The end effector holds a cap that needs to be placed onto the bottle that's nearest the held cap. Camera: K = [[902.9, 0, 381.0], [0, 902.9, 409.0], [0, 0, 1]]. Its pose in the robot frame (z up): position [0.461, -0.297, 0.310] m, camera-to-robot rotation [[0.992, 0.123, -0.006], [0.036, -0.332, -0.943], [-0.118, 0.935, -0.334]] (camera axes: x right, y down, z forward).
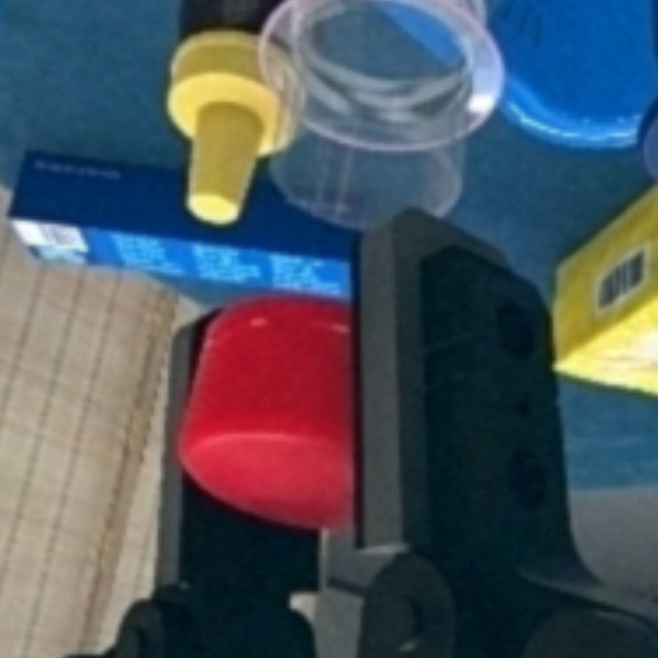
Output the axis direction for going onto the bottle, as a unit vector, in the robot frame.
[0.00, 0.00, -1.00]

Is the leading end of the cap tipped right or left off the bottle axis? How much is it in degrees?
3° right

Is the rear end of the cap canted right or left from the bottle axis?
Left

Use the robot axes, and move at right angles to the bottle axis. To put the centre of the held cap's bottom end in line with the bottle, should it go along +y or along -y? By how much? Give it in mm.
6 mm +y

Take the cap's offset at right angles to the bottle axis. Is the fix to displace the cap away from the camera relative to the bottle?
No

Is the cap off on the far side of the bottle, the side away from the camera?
Yes

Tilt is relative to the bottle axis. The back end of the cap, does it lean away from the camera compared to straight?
No

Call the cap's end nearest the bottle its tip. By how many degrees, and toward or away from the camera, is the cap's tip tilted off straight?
8 degrees, away from the camera.

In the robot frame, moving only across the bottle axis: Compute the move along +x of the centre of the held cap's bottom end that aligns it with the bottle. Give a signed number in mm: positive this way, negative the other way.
2

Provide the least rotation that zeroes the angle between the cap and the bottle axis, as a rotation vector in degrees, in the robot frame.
[8, 3, 0]
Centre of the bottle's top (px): [365, 180]
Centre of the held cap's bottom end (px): [326, 365]
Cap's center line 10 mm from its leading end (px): [311, 435]
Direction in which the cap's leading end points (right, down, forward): [0.16, -0.87, 0.47]
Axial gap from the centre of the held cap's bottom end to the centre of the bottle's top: 24 mm
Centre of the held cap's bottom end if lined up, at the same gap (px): [340, 348]
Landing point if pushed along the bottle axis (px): [350, 204]
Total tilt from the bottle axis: 9°
